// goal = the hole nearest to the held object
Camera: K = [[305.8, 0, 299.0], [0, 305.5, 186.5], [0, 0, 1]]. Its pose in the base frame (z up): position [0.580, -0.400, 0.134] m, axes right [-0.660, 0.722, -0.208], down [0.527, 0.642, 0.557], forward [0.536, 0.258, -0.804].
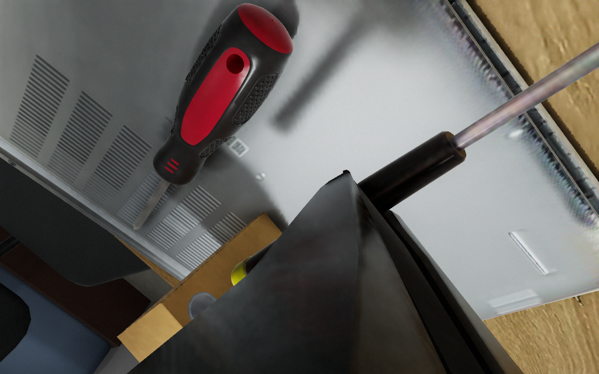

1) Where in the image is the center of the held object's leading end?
[242, 278]
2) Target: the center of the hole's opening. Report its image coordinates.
[204, 309]
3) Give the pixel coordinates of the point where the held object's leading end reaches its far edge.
[251, 272]
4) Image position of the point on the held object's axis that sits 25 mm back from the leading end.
[278, 255]
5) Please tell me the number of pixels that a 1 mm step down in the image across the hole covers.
2.5
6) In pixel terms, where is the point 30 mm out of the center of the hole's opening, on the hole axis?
[245, 282]
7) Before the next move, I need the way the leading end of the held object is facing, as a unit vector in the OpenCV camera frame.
[-0.58, 0.48, 0.66]
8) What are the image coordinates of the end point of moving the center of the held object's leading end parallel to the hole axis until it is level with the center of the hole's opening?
[205, 302]
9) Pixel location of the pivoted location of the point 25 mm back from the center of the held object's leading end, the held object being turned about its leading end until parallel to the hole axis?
[285, 250]
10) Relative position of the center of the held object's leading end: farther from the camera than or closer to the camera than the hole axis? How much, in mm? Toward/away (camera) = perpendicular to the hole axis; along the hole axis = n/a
1.8 mm farther
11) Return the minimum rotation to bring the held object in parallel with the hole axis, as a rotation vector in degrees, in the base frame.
[0, -8, -4]
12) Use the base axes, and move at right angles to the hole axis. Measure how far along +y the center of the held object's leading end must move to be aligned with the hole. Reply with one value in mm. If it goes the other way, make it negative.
0.9
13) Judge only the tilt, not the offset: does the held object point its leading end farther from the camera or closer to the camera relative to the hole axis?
farther
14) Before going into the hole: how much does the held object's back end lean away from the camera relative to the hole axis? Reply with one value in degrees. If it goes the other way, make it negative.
-9
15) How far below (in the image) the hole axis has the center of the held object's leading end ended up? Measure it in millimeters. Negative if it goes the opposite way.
-2.0
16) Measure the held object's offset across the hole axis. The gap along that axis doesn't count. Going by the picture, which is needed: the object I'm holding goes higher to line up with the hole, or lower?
lower
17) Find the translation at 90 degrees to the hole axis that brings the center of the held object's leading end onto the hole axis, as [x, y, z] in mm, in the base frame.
[0.0, 0.9, 2.6]
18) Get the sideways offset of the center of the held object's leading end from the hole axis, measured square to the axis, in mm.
2.7
